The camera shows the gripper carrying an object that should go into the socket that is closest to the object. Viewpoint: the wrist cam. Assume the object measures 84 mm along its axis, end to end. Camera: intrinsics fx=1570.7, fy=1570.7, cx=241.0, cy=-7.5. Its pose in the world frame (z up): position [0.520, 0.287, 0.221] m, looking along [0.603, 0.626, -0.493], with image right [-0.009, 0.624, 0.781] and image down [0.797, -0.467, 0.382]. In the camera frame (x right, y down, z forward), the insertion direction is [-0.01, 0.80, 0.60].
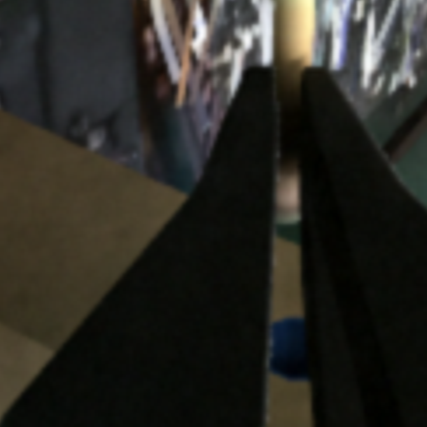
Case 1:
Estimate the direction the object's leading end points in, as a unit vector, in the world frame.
[0.99, -0.09, 0.06]
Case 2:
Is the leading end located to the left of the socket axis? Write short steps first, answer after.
Leading end at [284, 211], socket at [298, 348]
Gap along the axis ≈ 25.9 mm
Pushed straight in, it lands at [279, 348]
Its miss has a component of 18.7 px to the left
Scale that way ≈ 7.44 px/mm
Offset = 18.7 / 7.44 = 2.5 mm
=> Yes
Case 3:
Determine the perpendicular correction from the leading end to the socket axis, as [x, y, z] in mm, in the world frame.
[0.0, 1.7, 1.9]
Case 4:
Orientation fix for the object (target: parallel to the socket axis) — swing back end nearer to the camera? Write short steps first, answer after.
If it were straight, the object would be seen about 45° from end-on
It's seen about 51° from end-on
Its back end leans 51 - 45 = 6° further from the camera, so its leading end points nearer to the camera
=> Yes
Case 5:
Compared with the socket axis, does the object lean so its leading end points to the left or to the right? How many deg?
0°
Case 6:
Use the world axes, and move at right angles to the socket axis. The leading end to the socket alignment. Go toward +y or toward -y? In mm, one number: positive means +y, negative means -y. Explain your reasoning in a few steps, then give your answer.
Move to the right ≈ 2.5 mm, along [0.00, 0.58, 0.82]
Move further from the camera ≈ 0.2 mm, along [0.00, 0.82, -0.58]
y: 2.5 × 0.58 + 0.2 × 0.82 = 1.6 mm
=> 1.6
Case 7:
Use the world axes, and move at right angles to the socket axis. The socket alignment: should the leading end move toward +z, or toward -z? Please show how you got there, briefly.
Move to the right ≈ 2.5 mm, along [0.00, 0.58, 0.82]
Move further from the camera ≈ 0.2 mm, along [0.00, 0.82, -0.58]
z: 2.5 × 0.82 + 0.2 × -0.58 = 1.9 mm
=> +z
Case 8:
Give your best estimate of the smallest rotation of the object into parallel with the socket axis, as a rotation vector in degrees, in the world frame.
[0, 3, 5]
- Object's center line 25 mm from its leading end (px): [292, 43]
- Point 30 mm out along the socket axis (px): [306, 187]
